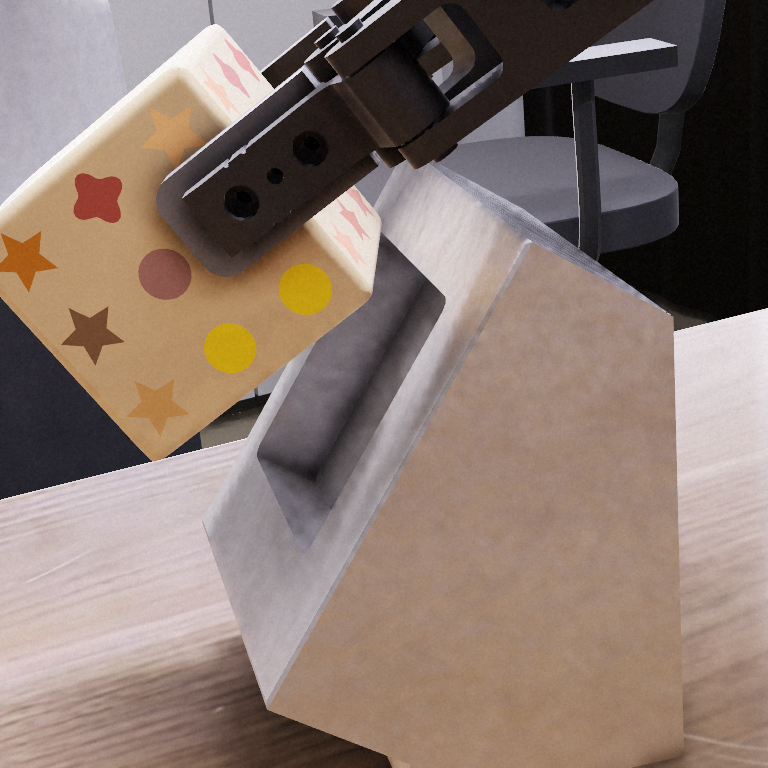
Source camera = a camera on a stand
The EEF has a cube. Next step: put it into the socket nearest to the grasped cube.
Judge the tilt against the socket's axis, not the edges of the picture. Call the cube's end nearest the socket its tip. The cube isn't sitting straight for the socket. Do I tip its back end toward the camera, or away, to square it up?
Toward
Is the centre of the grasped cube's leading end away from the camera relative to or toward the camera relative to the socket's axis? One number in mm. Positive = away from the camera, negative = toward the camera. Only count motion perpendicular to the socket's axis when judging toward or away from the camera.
4
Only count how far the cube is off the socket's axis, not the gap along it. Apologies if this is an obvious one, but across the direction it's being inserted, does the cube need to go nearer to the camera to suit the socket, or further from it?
nearer
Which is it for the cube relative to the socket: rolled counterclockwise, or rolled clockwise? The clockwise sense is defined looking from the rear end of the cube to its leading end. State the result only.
Clockwise
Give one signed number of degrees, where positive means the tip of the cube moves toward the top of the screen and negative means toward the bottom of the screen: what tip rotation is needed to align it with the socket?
23.3
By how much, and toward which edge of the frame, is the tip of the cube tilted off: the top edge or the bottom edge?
23.3° toward the bottom edge
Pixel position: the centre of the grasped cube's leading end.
(276, 339)
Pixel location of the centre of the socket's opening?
(343, 383)
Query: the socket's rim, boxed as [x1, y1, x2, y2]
[254, 228, 449, 558]
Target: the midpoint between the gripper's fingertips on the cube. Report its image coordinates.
(219, 188)
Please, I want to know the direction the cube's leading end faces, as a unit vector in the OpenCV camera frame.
[0.63, 0.74, 0.24]
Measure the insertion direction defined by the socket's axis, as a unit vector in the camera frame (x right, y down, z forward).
[0.84, 0.40, 0.35]
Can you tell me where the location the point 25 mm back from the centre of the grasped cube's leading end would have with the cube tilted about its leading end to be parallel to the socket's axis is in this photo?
(171, 289)
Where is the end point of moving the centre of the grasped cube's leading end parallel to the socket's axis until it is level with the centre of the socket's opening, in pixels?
(342, 370)
